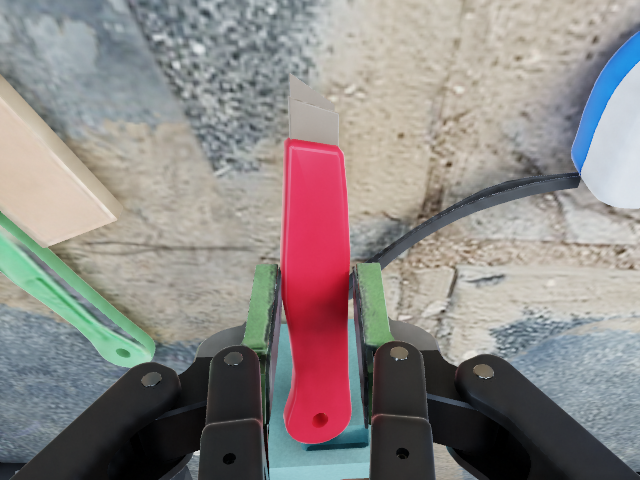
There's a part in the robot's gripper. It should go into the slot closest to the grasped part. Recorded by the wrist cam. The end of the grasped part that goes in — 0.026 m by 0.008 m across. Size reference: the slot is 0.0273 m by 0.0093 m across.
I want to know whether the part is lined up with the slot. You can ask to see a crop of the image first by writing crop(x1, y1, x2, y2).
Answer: crop(110, 190, 400, 480)
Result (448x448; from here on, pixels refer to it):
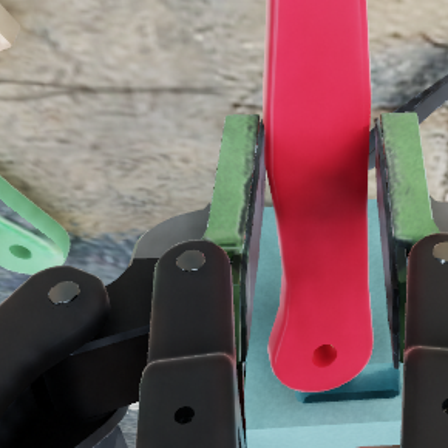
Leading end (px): x=321, y=381
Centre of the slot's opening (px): x=347, y=382
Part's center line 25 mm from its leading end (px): x=319, y=311
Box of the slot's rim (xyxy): [295, 362, 402, 404]
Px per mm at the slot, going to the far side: 3.8
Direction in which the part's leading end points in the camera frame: [0.02, 0.87, 0.49]
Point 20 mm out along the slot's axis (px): x=340, y=345
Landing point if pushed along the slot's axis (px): x=322, y=386

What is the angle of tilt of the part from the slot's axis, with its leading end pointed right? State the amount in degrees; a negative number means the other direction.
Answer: -7

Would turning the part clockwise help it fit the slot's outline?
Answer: Yes.

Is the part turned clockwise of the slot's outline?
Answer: No.

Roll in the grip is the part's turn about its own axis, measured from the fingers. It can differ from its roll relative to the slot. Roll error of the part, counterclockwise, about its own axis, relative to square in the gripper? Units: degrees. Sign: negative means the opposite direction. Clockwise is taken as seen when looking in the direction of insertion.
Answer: 13

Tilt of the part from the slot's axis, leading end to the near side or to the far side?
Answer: Near side

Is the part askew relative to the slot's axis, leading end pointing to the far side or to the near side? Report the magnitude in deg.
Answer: 13 degrees to the near side

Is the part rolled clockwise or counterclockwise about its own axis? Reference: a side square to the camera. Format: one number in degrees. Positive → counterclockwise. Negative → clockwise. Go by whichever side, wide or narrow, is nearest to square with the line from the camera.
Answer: 12
